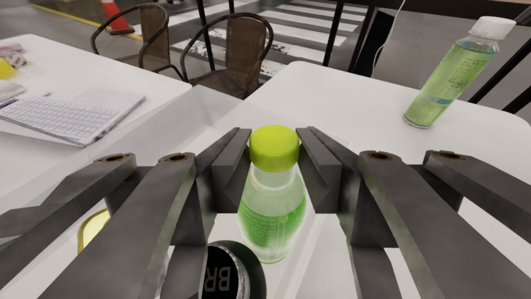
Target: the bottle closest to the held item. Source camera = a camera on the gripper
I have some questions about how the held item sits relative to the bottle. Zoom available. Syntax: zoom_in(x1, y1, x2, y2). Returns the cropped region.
zoom_in(220, 110, 320, 210)
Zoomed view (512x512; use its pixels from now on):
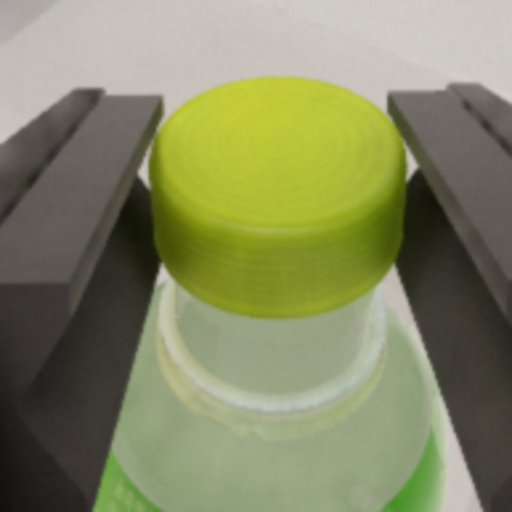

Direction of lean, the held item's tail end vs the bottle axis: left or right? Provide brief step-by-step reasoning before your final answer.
Bottom at (277, 225)
10 mm back along its center line: (277, 163)
If it were straight, that would be at (281, 169)
The difference has a component of 5.5 px left
At about 8.62 px/mm, that's 5.5 / 8.62 = 0.6 mm
Its tail end leans asin(0.6 / 10) = 3° that way, so its bottom points right
=> left

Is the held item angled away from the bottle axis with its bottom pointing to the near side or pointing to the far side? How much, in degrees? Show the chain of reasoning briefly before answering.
Bottom at (277, 225)
10 mm back along its center line: (277, 163)
If it were straight, that would be at (281, 169)
The difference has a component of 6.0 px to the far side
At about 6.16 px/mm, that's 6.0 / 6.16 = 1.0 mm
Its tail end leans asin(1.0 / 10) = 6° that way, so its bottom points to the near side
=> near side, 6 degrees

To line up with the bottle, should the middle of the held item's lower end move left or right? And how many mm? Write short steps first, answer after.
Bottom at (277, 225), bottle at (277, 256)
Gap along the axis ≈ 2.8 mm
Pushed straight on, it lands at (276, 240)
Its miss has a component of 2.2 px left
Scale that way ≈ 8.0 px/mm
Offset = 2.2 / 8.0 = 0.3 mm
=> right, 0.3 mm

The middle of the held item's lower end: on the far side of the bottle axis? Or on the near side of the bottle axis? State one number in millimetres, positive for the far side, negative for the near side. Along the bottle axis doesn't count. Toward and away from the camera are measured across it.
2.7

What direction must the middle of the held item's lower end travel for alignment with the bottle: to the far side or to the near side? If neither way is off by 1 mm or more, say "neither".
near side
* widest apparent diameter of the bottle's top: 207 px
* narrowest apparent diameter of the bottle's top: 160 px
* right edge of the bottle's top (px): (381, 265)
